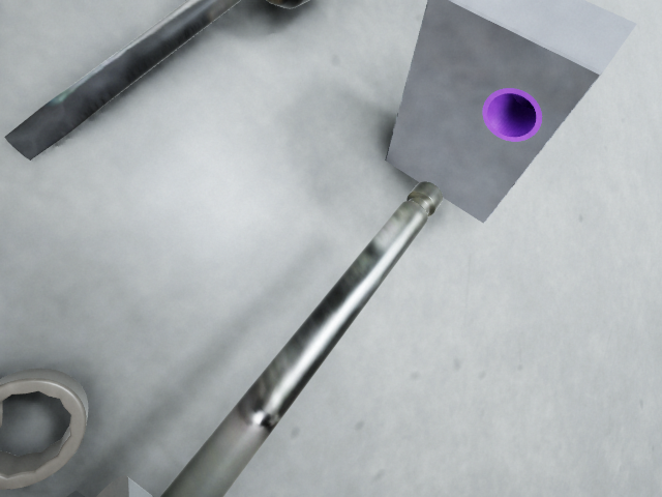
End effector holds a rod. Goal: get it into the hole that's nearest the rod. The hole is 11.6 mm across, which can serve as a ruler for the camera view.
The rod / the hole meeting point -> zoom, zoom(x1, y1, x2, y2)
zoom(320, 30, 600, 310)
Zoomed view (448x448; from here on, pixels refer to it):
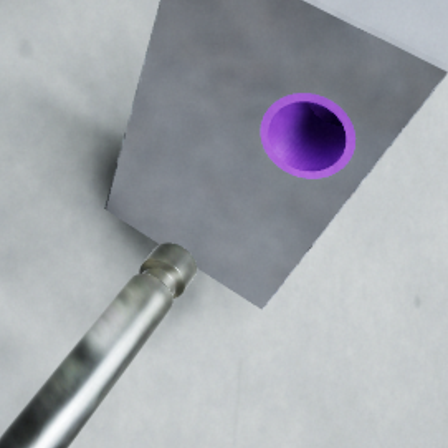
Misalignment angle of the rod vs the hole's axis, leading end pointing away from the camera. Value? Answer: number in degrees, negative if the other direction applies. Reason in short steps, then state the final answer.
If it were straight, the rod would be seen about 52° from end-on
It's seen about 46° from end-on
Its rear end leans 52 - 46 = 6° nearer to the camera, so its leading end points further from the camera
Answer: +6
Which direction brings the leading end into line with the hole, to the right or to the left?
Right
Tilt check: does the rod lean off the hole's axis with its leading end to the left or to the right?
Left
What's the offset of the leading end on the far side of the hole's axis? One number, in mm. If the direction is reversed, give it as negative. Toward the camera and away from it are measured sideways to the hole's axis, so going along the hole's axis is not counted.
+17.2
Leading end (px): (175, 261)
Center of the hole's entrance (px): (305, 137)
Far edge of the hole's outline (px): (284, 162)
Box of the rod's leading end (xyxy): [153, 241, 198, 281]
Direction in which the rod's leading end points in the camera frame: [0.58, -0.65, 0.49]
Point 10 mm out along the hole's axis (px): (274, 176)
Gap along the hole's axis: 19.2 mm
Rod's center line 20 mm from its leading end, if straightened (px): (105, 344)
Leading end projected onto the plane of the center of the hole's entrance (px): (233, 193)
